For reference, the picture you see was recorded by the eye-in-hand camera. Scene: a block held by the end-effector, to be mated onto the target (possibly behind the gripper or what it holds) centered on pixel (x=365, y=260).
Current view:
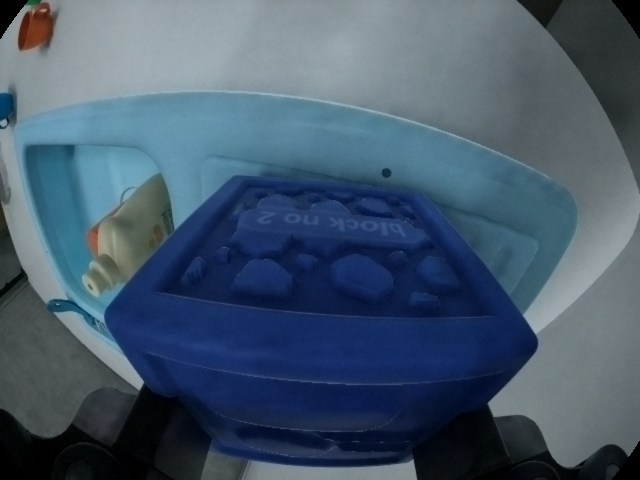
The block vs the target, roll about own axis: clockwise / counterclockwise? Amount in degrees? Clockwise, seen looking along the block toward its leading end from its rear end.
counterclockwise, 4°

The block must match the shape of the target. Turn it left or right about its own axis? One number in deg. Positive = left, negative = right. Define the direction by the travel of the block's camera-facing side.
-4

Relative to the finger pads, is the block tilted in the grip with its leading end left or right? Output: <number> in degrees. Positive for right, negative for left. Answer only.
0

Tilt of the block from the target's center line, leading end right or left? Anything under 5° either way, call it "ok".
left

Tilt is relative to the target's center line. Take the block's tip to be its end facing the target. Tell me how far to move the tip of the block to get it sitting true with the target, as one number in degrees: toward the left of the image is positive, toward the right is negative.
-10°

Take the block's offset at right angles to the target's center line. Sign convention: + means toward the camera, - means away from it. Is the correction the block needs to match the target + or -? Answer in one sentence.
The correction is -.

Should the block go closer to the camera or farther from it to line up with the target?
Farther

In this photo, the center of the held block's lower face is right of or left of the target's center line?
left

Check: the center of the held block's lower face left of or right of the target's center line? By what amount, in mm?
left, 13.7 mm

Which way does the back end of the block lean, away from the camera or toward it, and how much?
Toward the camera, 2 degrees.

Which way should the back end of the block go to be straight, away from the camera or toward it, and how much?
Away from the camera, 2 degrees.

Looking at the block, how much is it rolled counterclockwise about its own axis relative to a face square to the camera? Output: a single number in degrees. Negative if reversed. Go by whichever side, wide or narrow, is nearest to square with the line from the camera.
-4

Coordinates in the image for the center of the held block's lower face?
x=321, y=263

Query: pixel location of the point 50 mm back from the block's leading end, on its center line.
x=315, y=423

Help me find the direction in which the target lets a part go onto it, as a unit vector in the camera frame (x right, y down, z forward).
[0.19, -0.50, 0.85]

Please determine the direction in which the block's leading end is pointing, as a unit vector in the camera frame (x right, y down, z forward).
[0.02, -0.49, 0.87]

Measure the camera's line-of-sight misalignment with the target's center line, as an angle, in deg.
35°

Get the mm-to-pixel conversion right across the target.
2.9

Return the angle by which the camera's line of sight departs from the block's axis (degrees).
35°

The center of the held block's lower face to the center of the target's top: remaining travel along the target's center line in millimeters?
8.3 mm

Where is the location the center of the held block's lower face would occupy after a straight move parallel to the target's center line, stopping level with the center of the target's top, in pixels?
x=326, y=249

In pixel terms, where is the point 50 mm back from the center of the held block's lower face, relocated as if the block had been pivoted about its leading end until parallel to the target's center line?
x=268, y=418
